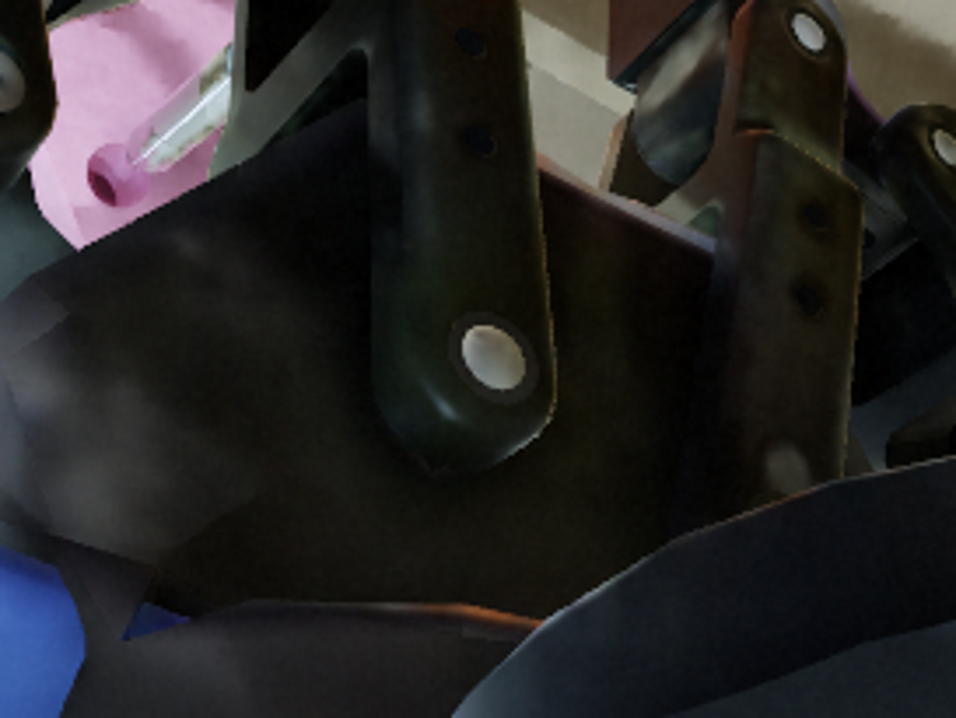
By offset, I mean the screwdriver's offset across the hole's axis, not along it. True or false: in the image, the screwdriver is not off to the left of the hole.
True
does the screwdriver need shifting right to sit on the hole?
no
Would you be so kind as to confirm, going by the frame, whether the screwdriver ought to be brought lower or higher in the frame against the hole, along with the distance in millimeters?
Lower, 2 mm
